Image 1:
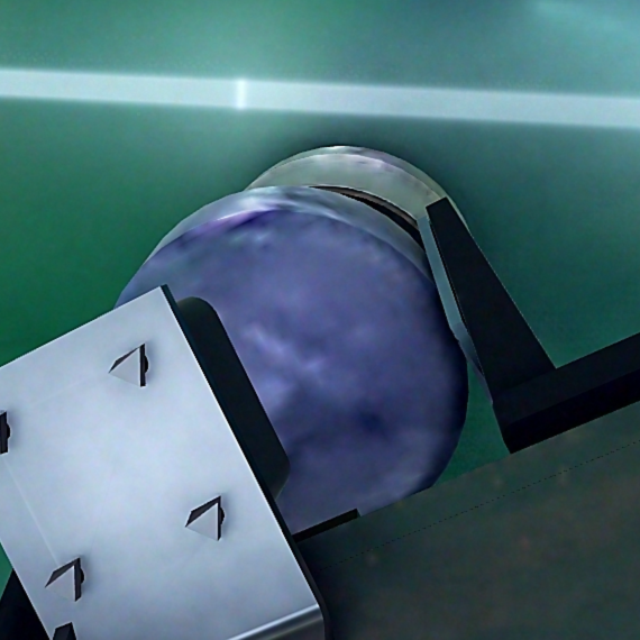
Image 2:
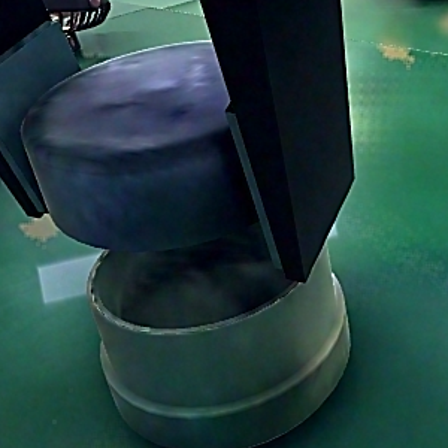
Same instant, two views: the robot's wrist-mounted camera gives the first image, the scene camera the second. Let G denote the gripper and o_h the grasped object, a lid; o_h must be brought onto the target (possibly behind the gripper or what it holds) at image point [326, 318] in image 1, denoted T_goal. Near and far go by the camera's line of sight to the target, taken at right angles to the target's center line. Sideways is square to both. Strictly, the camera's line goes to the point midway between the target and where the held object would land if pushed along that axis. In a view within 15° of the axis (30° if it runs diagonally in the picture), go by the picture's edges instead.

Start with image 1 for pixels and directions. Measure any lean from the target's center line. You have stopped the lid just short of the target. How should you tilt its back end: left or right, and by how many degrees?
Left, 5.7°
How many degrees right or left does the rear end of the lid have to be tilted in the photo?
5.7° left.
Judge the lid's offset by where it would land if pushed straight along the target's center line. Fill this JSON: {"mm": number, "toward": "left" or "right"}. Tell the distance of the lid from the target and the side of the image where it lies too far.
{"mm": 4, "toward": "left"}
